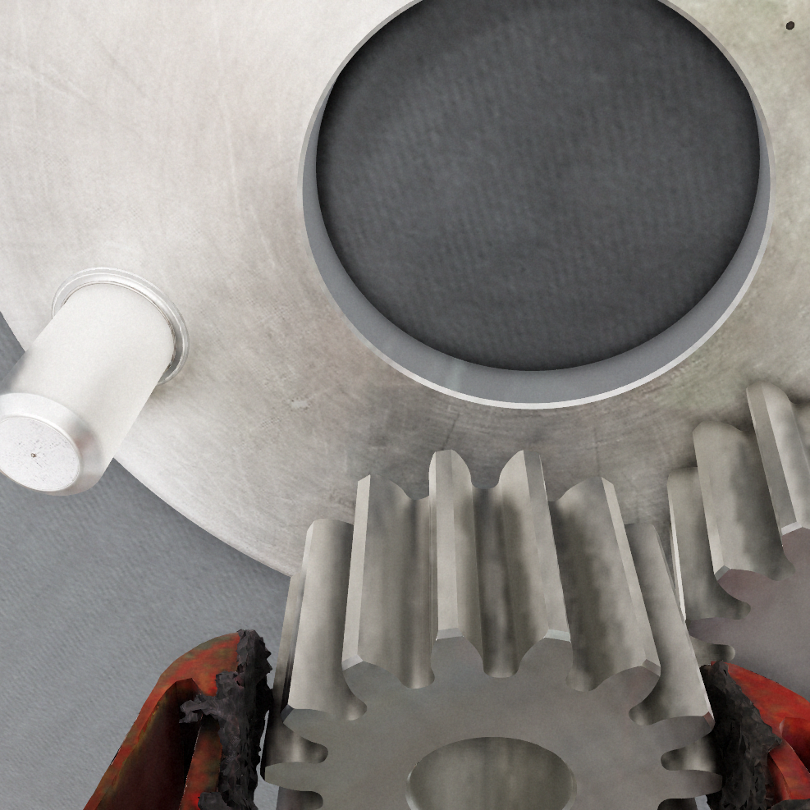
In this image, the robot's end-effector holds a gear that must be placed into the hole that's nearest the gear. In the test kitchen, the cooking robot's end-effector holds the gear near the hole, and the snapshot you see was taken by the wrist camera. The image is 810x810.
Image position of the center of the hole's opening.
(526, 219)
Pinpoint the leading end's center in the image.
(478, 597)
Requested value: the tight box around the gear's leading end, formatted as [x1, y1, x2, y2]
[291, 447, 669, 718]
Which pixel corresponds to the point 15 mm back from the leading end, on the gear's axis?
(484, 703)
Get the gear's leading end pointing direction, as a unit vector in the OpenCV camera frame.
[0.03, -0.56, 0.83]
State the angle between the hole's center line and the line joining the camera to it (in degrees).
25
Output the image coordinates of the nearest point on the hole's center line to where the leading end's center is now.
(516, 331)
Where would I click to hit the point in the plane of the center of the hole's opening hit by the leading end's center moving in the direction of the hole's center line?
(492, 465)
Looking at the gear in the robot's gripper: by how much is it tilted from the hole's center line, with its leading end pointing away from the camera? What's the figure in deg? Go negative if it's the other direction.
3
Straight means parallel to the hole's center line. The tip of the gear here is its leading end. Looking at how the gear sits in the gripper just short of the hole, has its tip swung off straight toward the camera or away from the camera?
Its tip has swung 3° away from the camera.
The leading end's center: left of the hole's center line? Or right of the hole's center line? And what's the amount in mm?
1.1 mm left
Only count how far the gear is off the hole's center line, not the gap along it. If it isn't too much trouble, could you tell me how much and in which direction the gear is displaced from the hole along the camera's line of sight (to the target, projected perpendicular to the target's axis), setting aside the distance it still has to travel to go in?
35.5 mm away from the camera
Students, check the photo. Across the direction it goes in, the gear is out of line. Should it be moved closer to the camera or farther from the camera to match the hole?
Closer
